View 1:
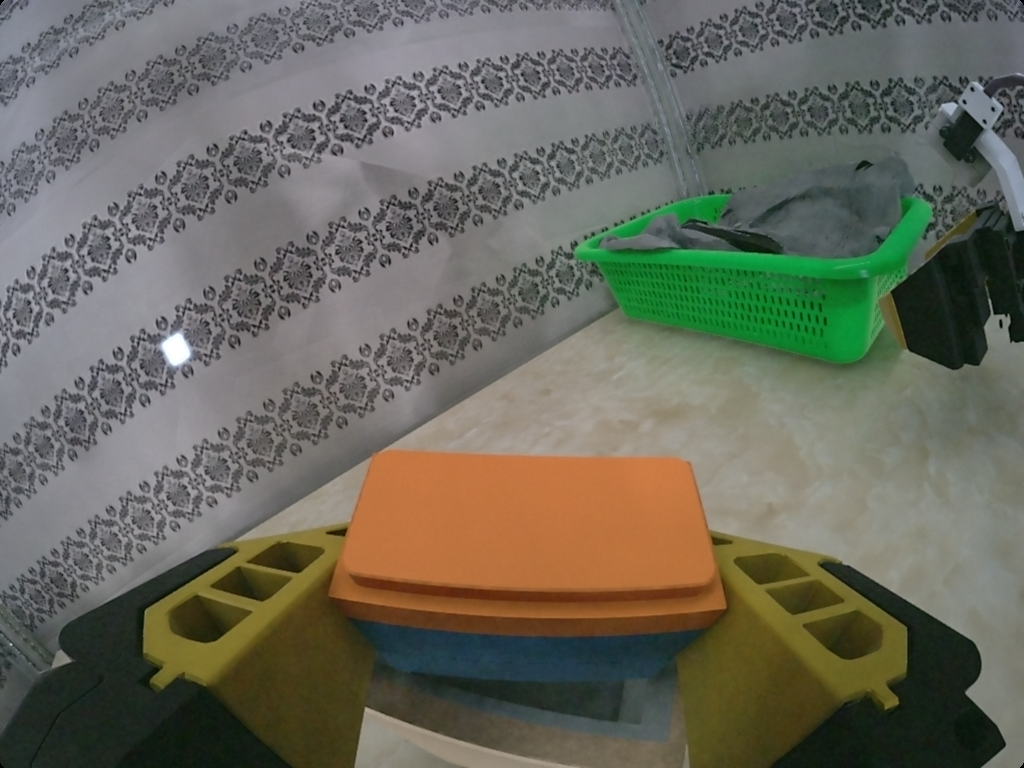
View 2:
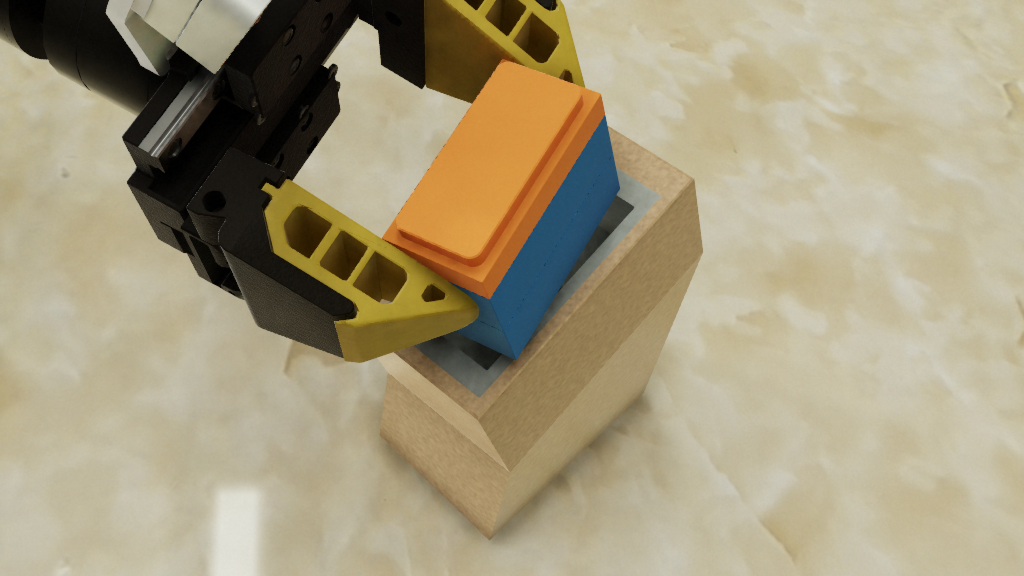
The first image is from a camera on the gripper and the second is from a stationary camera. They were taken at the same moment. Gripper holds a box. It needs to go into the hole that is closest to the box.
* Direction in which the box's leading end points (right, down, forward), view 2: [0.19, 0.46, 0.87]
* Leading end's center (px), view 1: (525, 623)
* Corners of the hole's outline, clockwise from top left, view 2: (547, 150), (635, 207), (487, 370), (402, 304)
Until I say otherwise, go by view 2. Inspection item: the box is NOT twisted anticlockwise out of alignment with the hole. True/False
False
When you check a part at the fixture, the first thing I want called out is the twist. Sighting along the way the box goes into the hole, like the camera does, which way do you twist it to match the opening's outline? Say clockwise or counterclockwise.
clockwise
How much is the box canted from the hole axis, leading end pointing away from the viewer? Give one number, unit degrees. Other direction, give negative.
-0.3
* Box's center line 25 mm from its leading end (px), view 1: (527, 585)
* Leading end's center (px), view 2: (524, 252)
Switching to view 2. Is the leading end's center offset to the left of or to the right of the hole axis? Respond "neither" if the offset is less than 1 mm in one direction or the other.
Right
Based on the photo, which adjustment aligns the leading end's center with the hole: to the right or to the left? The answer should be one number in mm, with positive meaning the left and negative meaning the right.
2.0
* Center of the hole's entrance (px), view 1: (524, 639)
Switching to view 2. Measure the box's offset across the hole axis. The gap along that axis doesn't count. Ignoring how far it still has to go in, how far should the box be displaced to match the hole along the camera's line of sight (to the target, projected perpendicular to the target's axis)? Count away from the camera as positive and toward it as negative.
+2.4 mm
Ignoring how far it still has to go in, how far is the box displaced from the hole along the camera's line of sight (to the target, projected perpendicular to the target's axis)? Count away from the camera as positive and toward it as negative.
-2.4 mm
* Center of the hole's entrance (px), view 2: (518, 256)
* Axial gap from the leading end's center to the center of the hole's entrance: 4.4 mm
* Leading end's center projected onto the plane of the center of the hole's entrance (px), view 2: (527, 259)
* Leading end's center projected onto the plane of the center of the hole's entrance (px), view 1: (525, 628)
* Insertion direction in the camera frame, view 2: [0.20, 0.46, 0.87]
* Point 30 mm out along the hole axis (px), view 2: (498, 205)
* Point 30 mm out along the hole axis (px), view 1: (528, 598)
